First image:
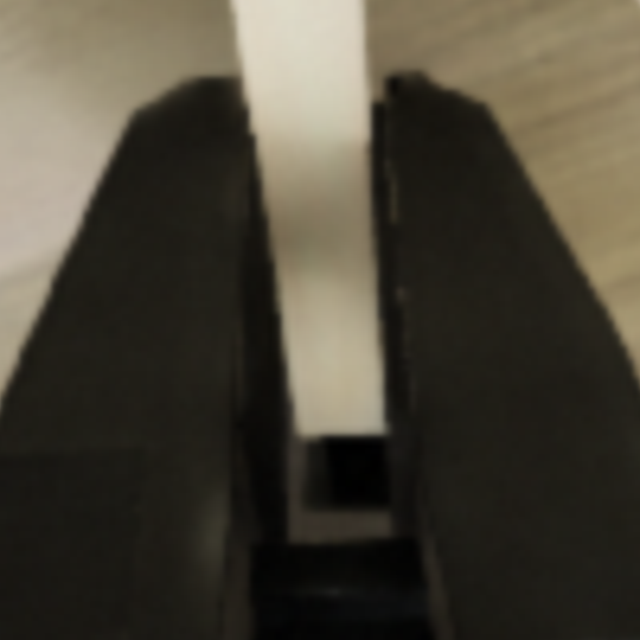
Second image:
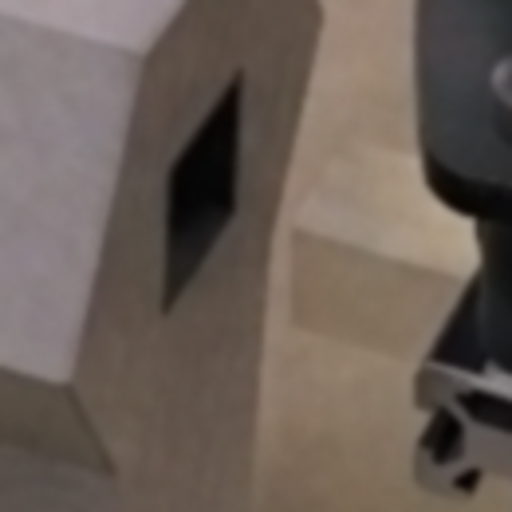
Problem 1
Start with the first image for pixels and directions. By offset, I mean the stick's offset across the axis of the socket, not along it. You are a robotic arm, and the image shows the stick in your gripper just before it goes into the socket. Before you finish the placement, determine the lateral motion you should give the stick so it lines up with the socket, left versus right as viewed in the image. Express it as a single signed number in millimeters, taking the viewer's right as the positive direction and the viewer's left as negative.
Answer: +1.5 mm
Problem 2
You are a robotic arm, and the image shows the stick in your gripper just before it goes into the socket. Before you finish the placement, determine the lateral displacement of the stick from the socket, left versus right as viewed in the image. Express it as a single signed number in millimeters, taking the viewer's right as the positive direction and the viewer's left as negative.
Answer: -1.5 mm
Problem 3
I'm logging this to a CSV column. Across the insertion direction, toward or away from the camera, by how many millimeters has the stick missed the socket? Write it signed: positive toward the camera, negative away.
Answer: -2.6
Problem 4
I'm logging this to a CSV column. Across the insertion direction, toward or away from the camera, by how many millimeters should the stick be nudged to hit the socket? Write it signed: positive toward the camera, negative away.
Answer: 2.6
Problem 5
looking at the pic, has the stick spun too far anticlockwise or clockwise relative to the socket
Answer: anticlockwise
